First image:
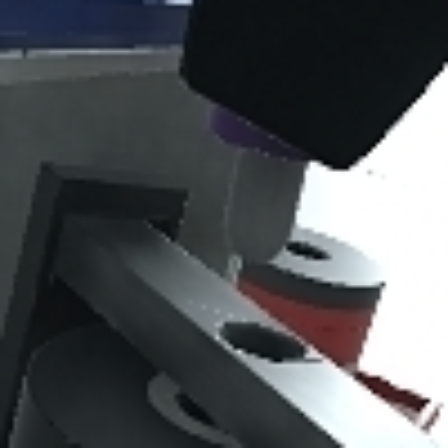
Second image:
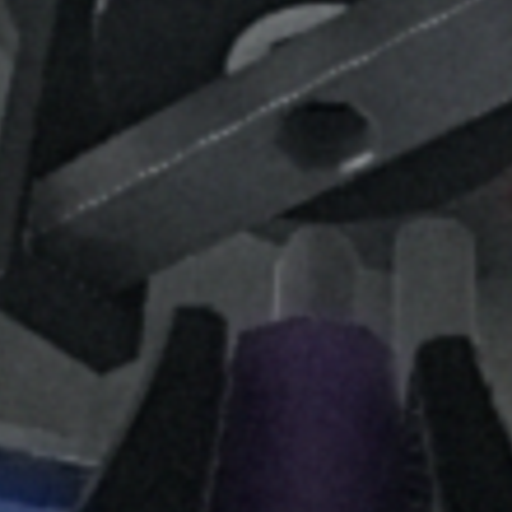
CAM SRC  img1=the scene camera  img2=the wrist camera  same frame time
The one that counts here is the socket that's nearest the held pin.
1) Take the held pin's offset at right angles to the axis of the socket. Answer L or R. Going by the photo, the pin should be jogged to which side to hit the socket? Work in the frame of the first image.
R

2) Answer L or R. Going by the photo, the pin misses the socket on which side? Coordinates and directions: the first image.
L

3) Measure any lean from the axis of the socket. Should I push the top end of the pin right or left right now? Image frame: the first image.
Right

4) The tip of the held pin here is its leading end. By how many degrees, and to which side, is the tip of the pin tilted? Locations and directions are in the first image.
4° to the right
